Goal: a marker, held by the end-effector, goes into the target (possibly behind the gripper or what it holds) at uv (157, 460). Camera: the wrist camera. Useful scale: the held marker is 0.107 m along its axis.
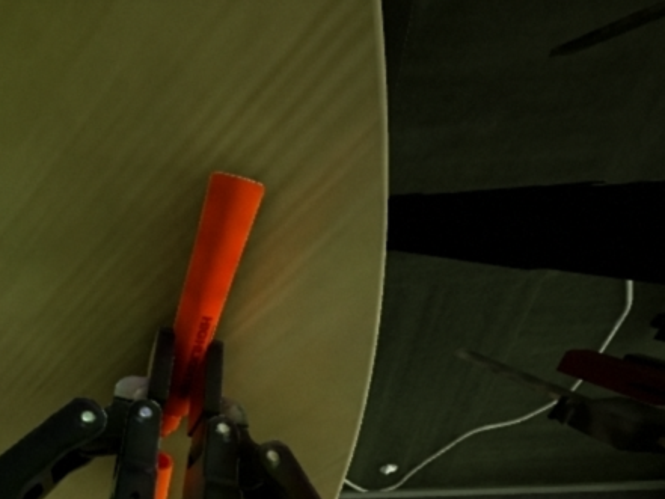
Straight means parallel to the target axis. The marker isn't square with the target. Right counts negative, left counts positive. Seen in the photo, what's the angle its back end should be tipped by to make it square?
7°

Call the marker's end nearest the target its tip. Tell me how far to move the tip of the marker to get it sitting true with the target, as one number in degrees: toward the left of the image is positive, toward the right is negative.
-7°

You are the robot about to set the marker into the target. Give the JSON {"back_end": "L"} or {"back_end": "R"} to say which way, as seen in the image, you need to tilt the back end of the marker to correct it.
{"back_end": "L"}
